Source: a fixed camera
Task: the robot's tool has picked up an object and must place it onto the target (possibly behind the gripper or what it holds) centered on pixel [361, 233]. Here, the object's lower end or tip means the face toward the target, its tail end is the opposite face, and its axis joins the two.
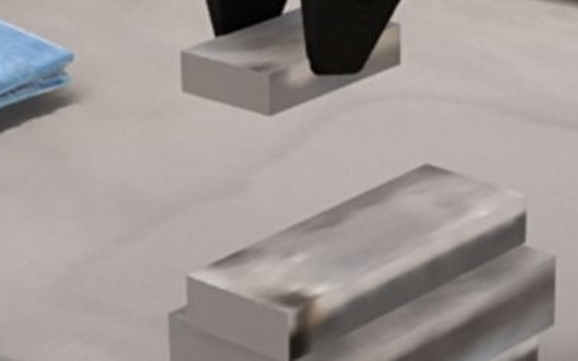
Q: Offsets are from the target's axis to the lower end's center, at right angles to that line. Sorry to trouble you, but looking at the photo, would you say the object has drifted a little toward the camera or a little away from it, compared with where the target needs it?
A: away

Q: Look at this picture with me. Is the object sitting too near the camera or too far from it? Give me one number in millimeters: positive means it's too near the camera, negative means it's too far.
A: -5.8 mm

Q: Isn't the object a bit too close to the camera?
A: No

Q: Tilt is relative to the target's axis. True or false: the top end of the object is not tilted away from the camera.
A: False

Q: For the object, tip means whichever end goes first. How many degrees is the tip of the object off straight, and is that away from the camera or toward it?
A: 1.7°, toward the camera

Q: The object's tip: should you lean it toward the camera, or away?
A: away

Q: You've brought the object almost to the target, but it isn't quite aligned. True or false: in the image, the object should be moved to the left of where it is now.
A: False
